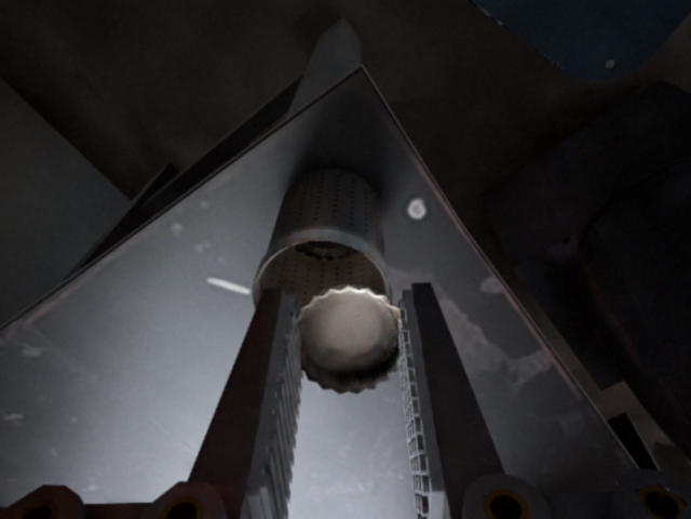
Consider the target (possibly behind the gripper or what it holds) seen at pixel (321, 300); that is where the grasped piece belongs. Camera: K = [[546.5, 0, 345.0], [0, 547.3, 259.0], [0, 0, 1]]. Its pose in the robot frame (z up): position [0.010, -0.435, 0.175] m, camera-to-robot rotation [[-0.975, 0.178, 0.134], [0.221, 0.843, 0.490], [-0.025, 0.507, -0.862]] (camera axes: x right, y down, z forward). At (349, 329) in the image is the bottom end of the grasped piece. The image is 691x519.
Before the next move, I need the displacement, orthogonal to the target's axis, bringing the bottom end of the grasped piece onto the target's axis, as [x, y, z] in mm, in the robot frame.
[7.8, -0.4, 0.0]
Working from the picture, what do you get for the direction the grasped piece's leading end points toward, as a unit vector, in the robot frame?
[0.04, 0.14, -0.99]
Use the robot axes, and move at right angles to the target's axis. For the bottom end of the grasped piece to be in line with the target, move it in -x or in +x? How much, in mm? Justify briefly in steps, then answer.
Move right ≈ -7.6 mm, along [-0.96, 0.29, 0.00]
Move away from the camera ≈ 1.9 mm, along [0.29, 0.96, 0.00]
x: -7.6 × -0.96 + 1.9 × 0.29 = 7.8 mm
So: 7.8 mm +x
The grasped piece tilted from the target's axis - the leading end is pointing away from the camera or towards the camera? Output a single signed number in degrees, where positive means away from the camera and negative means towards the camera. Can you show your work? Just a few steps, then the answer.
If it were straight, the grasped piece would be seen about 38° from end-on
It's seen about 29° from end-on
Its back end leans 38 - 29 = 9° towards the camera, so its leading end points away from the camera
So: 9
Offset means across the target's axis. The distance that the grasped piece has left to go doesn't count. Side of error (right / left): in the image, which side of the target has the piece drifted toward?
Right
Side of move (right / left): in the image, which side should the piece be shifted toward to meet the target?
Left
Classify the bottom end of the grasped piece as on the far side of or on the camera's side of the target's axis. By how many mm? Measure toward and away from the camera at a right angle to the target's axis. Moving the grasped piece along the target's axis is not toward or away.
1.9 mm to the camera's side
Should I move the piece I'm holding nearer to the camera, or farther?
I should move it farther.
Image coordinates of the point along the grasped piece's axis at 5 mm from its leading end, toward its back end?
(349, 340)
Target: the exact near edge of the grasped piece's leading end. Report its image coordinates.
(353, 282)
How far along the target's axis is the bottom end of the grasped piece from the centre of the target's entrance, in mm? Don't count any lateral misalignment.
14.5 mm
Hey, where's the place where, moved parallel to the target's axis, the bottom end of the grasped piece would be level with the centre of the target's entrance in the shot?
(350, 296)
